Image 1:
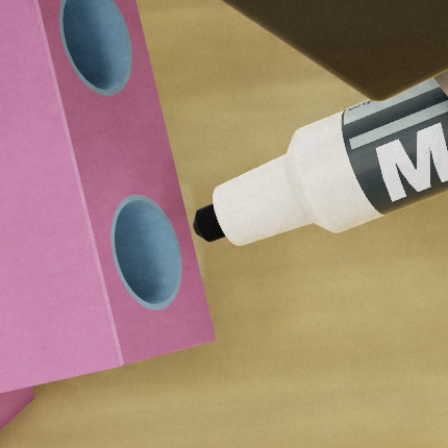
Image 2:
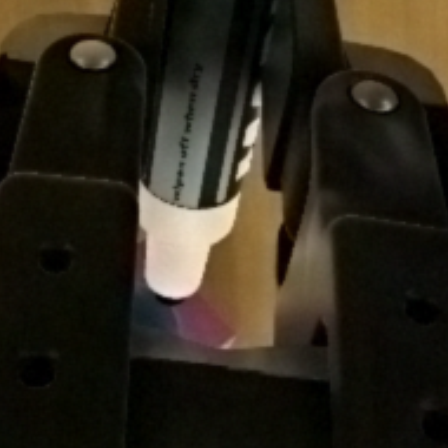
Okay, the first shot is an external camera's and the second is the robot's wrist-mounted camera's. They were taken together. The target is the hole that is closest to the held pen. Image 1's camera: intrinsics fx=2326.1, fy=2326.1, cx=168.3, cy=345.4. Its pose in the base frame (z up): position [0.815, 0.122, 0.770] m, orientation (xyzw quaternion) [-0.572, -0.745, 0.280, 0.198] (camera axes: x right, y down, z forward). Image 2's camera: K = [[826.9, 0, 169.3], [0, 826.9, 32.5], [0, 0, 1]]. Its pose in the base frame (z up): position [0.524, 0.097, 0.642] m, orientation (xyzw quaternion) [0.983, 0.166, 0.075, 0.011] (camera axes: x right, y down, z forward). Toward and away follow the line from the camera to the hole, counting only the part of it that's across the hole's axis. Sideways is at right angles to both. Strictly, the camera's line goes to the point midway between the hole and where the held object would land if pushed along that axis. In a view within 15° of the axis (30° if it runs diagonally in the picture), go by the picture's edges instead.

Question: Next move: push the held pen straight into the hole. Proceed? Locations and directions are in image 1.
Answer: Not yet. Swing the held pen's back end 7 degrees toward the bottom of the picture and 13 degrees toward the viewer, pivoting on its leading end. Move the held pen 4 mm away from the viewer. Then push it straight in.
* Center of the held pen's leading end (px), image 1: [196, 228]
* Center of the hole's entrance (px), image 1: [147, 252]
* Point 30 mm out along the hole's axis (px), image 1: [294, 214]
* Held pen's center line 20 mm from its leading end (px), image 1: [304, 186]
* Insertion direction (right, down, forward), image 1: [-0.80, 0.18, 0.57]
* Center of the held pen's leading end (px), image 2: [169, 299]
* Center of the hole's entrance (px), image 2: [136, 321]
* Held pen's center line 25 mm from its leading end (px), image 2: [185, 200]
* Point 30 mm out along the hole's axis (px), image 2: [191, 224]
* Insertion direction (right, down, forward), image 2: [-0.35, 0.78, 0.52]
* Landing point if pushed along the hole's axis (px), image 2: [145, 340]
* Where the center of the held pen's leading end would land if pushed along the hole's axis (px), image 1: [131, 245]
